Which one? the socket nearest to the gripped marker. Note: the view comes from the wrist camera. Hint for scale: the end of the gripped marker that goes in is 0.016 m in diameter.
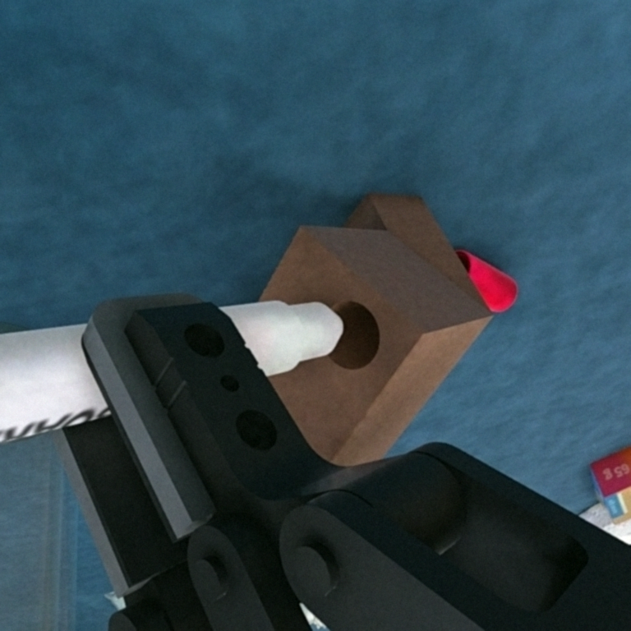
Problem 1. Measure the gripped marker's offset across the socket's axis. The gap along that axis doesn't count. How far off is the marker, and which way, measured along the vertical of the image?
3.0 mm toward the top
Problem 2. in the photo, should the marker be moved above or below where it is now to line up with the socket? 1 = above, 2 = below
2
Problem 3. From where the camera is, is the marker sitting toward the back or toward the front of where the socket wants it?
back
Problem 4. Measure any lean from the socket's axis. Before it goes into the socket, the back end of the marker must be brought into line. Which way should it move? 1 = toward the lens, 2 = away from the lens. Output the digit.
1
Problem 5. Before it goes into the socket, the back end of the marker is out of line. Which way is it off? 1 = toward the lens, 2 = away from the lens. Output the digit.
2
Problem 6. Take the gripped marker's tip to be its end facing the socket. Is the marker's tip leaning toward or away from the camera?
It's leaning toward the camera.
